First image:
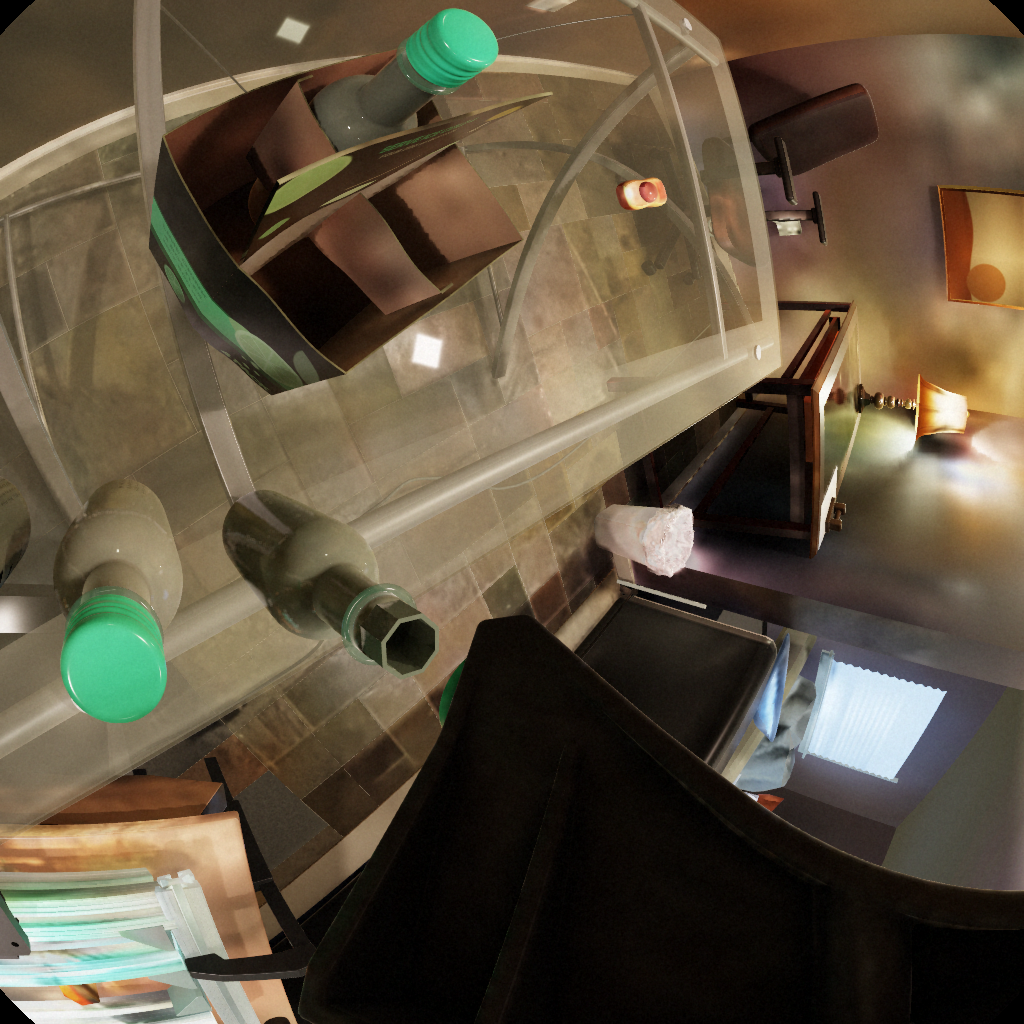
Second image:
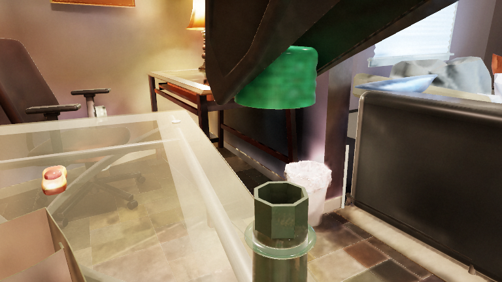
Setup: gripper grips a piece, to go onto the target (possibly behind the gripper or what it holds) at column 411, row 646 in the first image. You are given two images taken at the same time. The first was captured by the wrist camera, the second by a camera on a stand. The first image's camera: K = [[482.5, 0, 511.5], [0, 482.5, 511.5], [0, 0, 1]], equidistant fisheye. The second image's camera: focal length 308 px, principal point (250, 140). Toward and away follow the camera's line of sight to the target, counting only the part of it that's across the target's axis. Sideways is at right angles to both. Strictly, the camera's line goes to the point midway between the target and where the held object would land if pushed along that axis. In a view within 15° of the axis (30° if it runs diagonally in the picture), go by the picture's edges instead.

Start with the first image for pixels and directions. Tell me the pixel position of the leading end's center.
(484, 693)

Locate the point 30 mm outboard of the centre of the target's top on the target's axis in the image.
(480, 693)

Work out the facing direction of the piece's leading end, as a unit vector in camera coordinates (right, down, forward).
[-0.69, -0.19, 0.70]

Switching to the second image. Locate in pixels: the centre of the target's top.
(280, 192)

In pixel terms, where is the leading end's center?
(274, 101)

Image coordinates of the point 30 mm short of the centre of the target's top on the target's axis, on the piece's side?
(281, 110)

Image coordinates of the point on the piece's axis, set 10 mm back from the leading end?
(275, 69)

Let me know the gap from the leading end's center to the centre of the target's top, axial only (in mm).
33.6

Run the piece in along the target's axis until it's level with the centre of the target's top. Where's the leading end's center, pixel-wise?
(274, 195)

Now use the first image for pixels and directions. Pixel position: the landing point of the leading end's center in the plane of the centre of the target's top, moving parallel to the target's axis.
(405, 640)

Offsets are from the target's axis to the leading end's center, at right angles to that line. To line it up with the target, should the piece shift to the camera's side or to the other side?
the other side

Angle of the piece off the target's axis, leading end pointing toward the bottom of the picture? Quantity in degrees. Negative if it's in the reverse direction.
-0.7
